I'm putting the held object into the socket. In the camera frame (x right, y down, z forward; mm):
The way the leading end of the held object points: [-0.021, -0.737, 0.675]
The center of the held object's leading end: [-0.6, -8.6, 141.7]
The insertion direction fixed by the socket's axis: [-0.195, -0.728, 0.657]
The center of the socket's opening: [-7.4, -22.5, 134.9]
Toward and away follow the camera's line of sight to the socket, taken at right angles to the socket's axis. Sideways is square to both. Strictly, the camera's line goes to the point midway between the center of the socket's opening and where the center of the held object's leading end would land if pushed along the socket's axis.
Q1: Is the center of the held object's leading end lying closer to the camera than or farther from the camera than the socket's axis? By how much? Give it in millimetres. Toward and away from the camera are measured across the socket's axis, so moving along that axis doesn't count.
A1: 15.1 mm farther
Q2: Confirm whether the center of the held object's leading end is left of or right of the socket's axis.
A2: right
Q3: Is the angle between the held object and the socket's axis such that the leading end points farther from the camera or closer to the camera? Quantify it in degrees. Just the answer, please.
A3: 2 degrees farther
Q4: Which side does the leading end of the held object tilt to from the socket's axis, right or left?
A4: right
